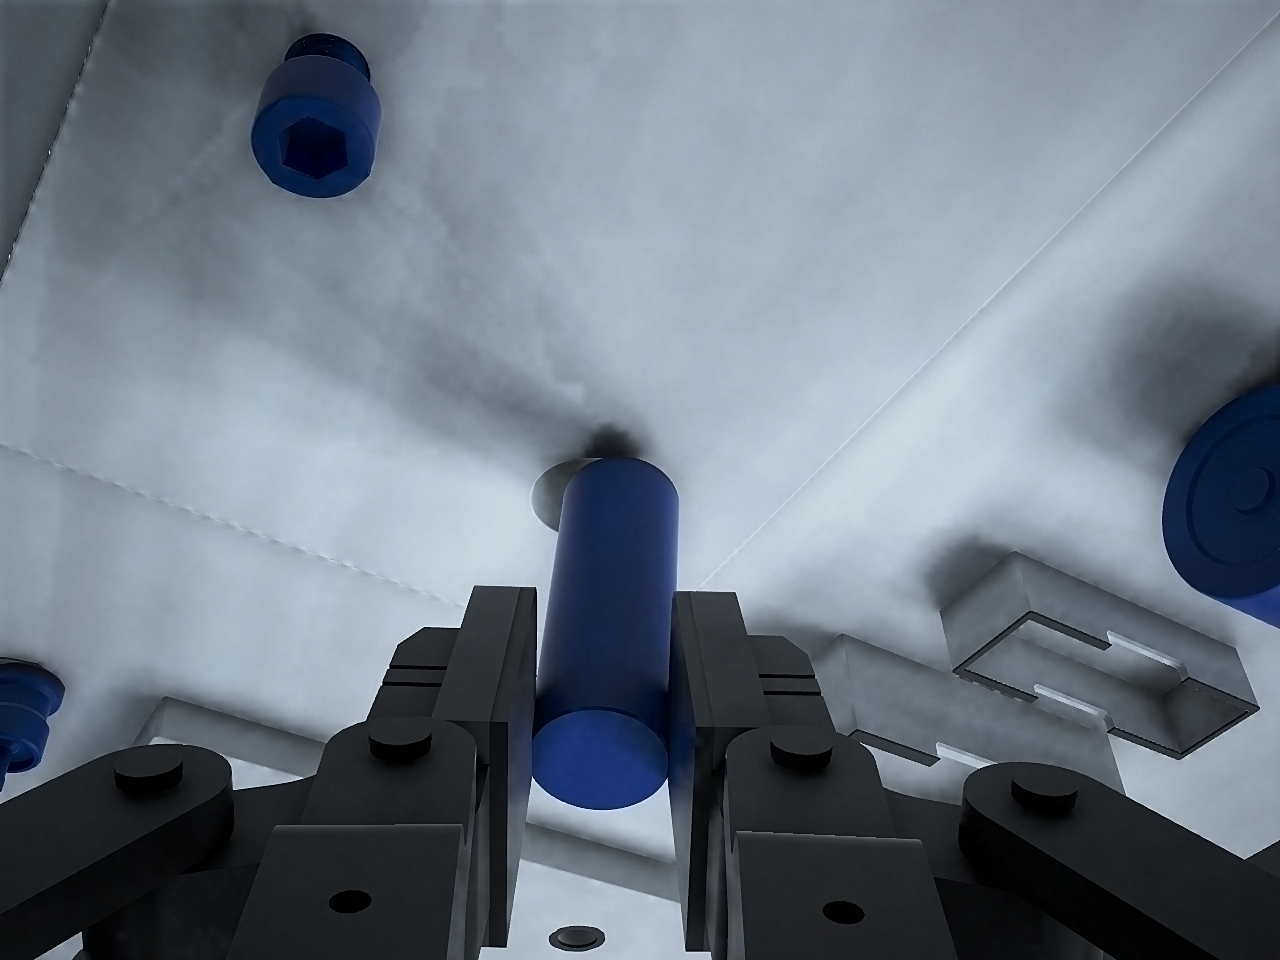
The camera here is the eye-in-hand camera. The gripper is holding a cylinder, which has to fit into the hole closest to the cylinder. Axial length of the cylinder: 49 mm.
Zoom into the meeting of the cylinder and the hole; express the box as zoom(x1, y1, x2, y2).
zoom(310, 310, 950, 950)
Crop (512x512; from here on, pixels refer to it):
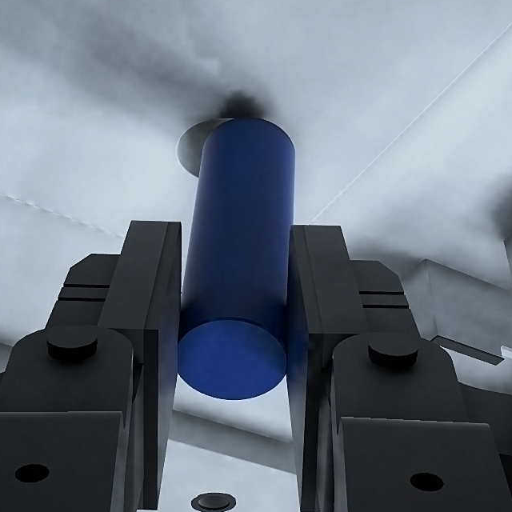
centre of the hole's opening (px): (224, 152)
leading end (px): (249, 154)
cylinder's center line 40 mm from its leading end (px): (234, 315)
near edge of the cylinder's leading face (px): (249, 115)
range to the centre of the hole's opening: 20.4 cm
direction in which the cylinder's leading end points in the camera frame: [0.04, -0.57, 0.82]
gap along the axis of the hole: 4.9 mm
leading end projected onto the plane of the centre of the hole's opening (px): (248, 133)
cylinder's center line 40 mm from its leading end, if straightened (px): (255, 352)
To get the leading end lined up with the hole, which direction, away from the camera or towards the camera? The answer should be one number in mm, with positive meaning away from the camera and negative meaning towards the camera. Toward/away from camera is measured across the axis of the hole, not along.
4.7
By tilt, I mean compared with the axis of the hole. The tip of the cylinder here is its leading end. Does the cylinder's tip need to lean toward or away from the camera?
It needs to lean toward the camera.
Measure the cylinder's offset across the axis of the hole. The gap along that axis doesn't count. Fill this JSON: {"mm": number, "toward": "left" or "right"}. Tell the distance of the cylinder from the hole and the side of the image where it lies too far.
{"mm": 4.3, "toward": "right"}
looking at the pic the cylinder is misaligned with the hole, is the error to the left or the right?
to the right
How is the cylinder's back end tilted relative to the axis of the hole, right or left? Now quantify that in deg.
left, 4°
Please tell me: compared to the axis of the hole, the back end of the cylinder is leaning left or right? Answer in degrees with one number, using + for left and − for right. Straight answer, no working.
4
